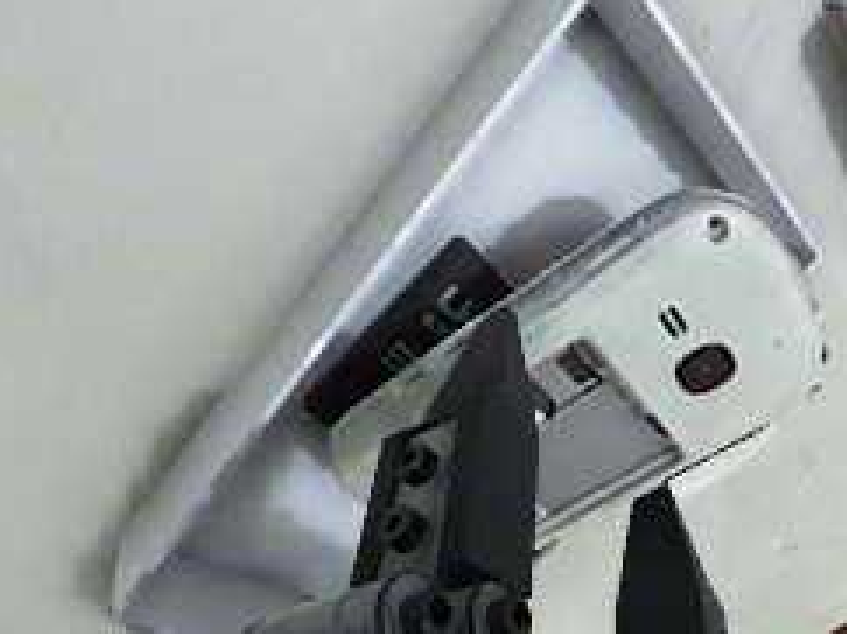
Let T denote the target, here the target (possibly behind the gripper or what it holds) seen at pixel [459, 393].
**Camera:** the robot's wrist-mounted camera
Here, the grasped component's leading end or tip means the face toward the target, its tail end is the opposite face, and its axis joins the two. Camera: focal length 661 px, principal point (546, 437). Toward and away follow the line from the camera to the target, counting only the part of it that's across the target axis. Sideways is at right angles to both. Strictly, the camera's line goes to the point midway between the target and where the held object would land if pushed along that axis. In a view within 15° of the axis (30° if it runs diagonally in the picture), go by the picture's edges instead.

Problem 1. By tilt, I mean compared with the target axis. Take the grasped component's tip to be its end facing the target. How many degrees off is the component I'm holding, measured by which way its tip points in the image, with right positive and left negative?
16°

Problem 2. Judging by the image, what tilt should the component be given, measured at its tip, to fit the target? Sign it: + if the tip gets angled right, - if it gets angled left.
-16°

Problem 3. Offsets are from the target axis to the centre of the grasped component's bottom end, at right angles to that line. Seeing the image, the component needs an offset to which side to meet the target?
The left

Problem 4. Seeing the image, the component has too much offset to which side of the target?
The right
